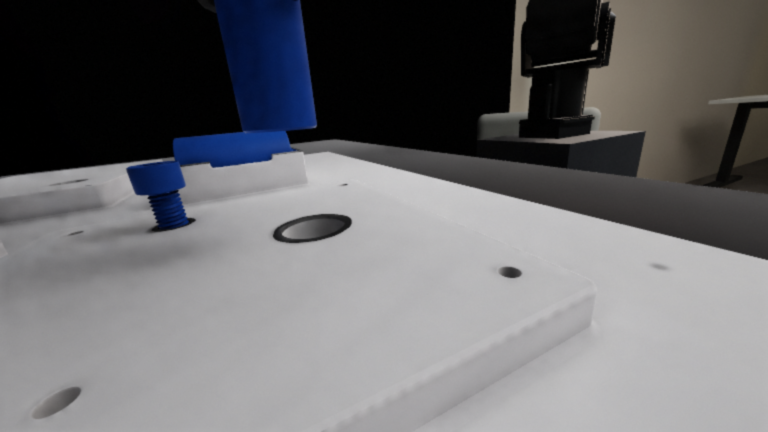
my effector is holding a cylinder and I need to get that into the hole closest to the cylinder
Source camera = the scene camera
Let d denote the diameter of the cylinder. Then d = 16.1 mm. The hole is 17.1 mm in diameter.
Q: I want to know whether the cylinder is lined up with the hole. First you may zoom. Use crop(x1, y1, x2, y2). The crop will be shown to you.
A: crop(150, 0, 540, 390)
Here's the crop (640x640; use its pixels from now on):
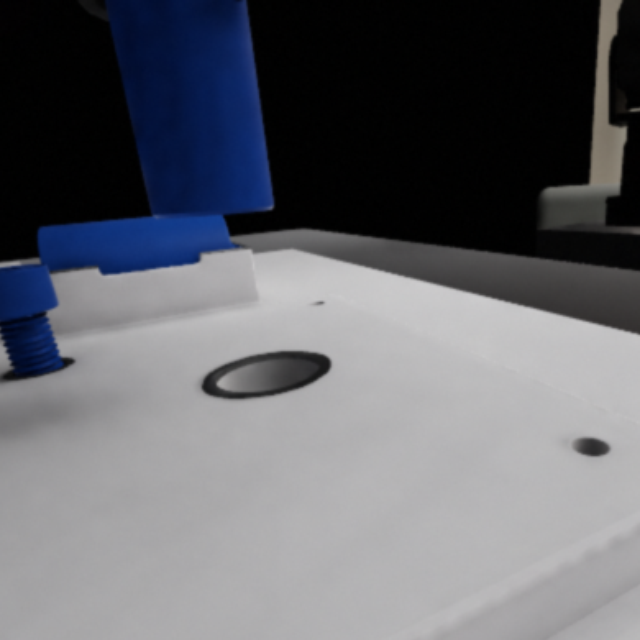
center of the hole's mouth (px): [268, 371]
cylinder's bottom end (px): [215, 213]
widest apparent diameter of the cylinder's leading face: 122 px
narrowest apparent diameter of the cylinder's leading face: 3 px
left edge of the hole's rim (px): [214, 381]
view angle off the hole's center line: 71°
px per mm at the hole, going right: 6.1
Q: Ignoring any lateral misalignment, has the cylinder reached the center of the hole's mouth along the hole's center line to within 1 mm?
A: no
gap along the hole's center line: 25.9 mm
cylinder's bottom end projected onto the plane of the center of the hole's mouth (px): [248, 384]
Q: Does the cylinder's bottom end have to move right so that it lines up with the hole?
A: yes
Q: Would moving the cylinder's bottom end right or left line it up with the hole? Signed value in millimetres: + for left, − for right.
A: -3.5
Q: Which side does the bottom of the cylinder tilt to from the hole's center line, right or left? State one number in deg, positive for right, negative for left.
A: -1
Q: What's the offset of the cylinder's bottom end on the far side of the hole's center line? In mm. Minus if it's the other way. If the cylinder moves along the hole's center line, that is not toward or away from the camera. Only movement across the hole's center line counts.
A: -4.4
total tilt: 1°
